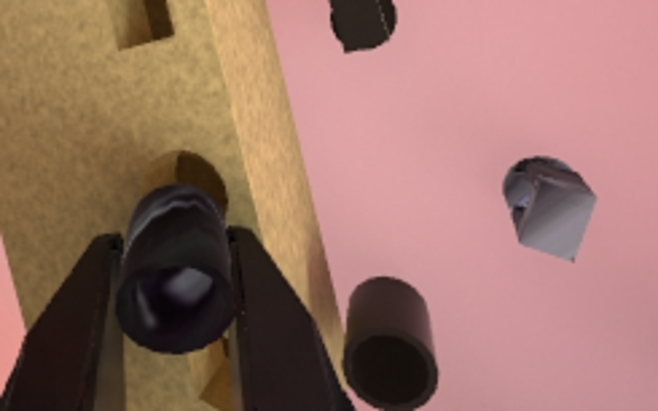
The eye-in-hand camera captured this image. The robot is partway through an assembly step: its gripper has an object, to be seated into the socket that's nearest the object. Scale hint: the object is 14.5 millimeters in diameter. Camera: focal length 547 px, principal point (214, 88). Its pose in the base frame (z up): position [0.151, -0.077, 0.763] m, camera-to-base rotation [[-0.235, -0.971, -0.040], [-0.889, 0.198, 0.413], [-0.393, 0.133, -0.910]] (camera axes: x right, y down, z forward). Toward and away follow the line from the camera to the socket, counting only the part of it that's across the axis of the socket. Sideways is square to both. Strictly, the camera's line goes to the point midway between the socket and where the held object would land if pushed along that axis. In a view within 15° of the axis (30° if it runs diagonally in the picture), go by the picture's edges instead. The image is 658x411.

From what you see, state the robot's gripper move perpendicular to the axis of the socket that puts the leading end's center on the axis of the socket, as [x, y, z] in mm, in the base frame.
[2.3, -0.4, 0.0]
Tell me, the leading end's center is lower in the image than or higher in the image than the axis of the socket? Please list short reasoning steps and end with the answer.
Leading end at (177, 216), socket at (183, 196)
Gap along the axis ≈ 2.7 mm
Pushed straight in, it lands at (185, 210)
Its miss has a component of 12.3 px down in the image
Scale that way ≈ 6.3 px/mm
Offset = 12.3 / 6.3 = 2.0 mm
Answer: Lower
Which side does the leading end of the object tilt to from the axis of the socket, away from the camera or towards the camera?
Away
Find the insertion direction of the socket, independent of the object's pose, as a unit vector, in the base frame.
[0.00, 0.00, -1.00]
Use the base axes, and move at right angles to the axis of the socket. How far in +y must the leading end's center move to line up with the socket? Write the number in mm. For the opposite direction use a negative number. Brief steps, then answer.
Move down in the image ≈ -2.0 mm, along [-0.91, -0.42, 0.00]
Move away from the camera ≈ -1.3 mm, along [-0.42, 0.91, 0.00]
y: -2.0 × -0.42 + -1.3 × 0.91 = -0.3 mm
Answer: -0.3
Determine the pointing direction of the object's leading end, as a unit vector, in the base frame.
[0.30, 0.37, -0.88]
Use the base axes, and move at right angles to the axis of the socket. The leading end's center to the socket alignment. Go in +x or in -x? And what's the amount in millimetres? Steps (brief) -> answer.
Move down in the image ≈ -2.0 mm, along [-0.91, -0.42, 0.00]
Move away from the camera ≈ -1.3 mm, along [-0.42, 0.91, 0.00]
x: -2.0 × -0.91 + -1.3 × -0.42 = 2.4 mm
Answer: 2.4 mm +x
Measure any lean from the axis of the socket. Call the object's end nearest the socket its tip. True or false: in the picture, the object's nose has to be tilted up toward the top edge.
False
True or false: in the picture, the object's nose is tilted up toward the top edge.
True
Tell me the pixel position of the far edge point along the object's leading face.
(147, 242)
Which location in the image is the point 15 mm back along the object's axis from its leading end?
(176, 280)
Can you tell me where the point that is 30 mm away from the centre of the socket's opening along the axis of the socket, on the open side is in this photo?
(62, 281)
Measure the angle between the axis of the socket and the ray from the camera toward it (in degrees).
32
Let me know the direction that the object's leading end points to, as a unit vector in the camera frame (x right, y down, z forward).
[-0.05, -0.33, 0.94]
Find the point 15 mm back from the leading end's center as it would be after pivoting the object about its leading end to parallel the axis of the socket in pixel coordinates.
(125, 256)
